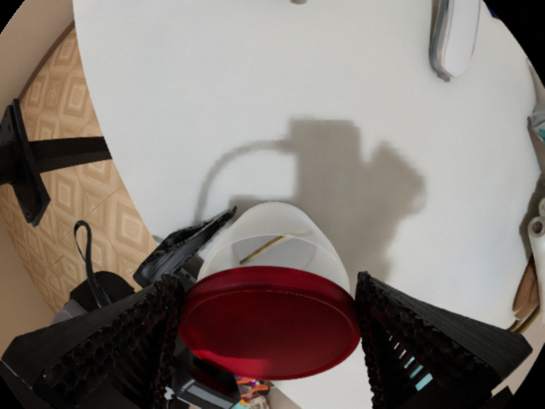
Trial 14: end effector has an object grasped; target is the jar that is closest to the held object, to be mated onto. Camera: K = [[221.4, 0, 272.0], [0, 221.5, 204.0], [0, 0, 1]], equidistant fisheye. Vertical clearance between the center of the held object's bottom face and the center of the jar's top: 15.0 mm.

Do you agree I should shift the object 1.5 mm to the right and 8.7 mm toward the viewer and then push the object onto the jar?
Not yet. Tilt the object's rear end 8 degrees toward the viewer, pivoting on its leading end. Then make that move, and guide it straight on.

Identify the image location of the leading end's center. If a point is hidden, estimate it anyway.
(268, 333)

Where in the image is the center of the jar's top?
(272, 304)

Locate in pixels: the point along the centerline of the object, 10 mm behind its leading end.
(267, 348)

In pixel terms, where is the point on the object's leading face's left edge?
(183, 322)

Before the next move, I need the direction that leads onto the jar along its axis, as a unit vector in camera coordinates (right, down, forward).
[0.02, -0.26, 0.96]

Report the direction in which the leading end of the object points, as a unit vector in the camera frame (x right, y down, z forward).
[0.05, -0.39, 0.92]

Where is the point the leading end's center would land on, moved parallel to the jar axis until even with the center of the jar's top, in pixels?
(269, 315)
